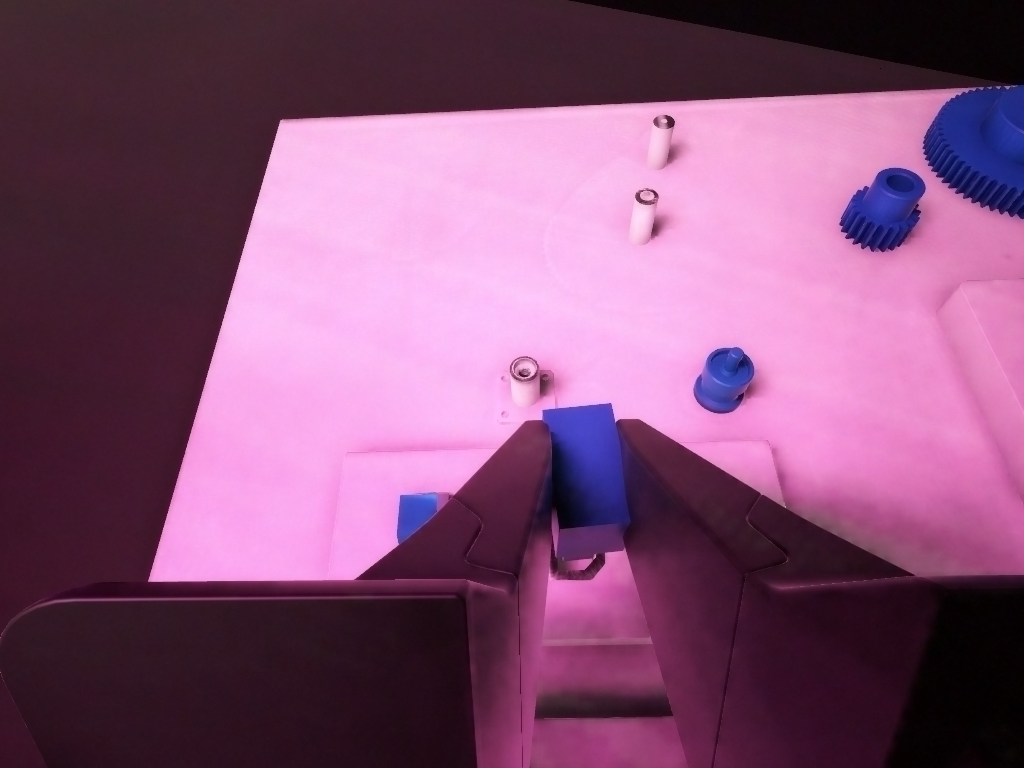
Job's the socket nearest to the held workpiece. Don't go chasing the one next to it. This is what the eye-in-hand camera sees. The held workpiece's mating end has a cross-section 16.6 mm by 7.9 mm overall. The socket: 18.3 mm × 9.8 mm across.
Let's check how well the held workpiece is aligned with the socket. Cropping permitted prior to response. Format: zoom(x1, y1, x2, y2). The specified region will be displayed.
zoom(390, 430, 690, 730)
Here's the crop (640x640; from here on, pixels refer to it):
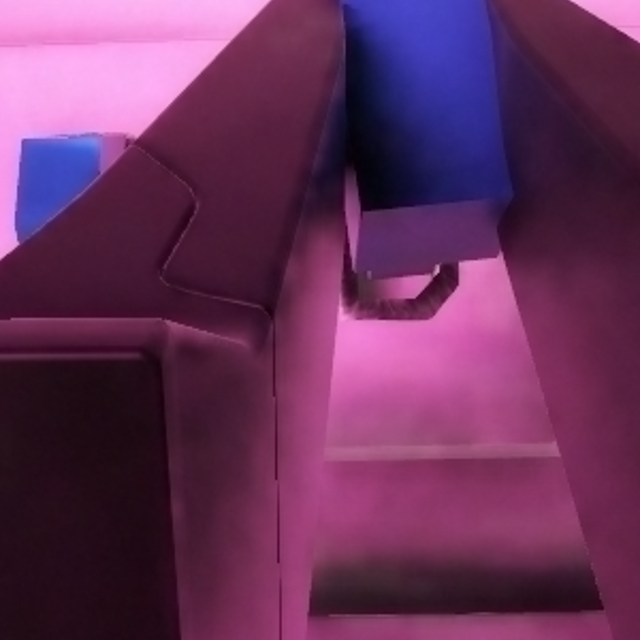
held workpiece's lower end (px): [398, 187]
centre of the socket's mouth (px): [395, 221]
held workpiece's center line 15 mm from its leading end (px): [409, 126]
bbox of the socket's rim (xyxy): [351, 148, 439, 299]
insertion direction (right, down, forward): [0.04, 0.52, 0.85]
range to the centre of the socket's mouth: 16.1 cm
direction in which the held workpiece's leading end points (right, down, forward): [0.03, 0.52, 0.85]
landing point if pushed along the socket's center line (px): [384, 284]
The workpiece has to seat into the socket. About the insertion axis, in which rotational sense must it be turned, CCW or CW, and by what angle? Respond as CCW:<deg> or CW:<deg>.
CW:5
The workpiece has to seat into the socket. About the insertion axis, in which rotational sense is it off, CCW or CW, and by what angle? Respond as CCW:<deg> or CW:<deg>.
CCW:5
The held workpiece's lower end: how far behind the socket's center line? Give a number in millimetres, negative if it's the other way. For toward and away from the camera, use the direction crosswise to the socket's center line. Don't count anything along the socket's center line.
-7.6
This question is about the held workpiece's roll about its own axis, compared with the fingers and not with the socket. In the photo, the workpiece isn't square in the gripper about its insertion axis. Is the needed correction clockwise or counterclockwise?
Clockwise
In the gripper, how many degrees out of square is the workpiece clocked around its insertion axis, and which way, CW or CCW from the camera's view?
6° CCW
